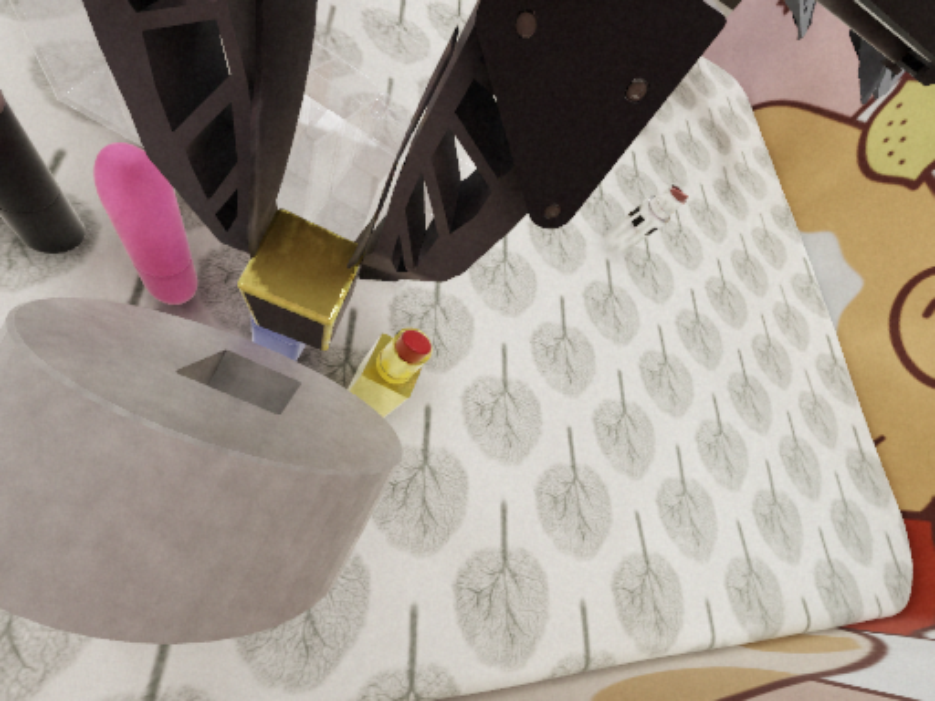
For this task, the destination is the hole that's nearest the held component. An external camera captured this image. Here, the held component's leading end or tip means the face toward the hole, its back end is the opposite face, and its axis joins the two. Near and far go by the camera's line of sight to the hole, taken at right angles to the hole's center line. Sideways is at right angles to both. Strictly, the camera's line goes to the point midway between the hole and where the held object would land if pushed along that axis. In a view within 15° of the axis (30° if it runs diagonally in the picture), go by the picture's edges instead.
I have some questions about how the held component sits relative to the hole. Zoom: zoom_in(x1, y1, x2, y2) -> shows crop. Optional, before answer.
zoom_in(120, 180, 400, 460)
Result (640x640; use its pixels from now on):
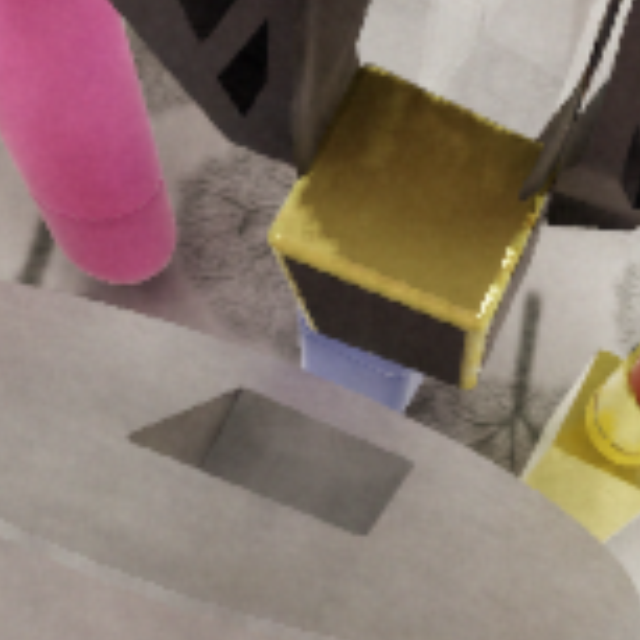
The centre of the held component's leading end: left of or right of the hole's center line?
right
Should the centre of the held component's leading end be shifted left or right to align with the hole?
left
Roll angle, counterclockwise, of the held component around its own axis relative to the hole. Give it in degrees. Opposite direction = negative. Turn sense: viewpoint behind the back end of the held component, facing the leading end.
-2
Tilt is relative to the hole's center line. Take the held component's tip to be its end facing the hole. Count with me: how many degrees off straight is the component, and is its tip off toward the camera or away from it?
19 degrees, toward the camera.
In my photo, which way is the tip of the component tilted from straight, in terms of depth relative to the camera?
Toward the camera
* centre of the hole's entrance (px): (295, 452)
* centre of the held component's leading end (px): (383, 331)
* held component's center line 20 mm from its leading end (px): (457, 179)
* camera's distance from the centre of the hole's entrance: 12.0 cm
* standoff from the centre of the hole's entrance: 16.3 mm
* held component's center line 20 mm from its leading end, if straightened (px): (467, 170)
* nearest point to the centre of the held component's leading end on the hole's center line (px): (364, 321)
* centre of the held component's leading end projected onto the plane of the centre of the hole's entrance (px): (315, 461)
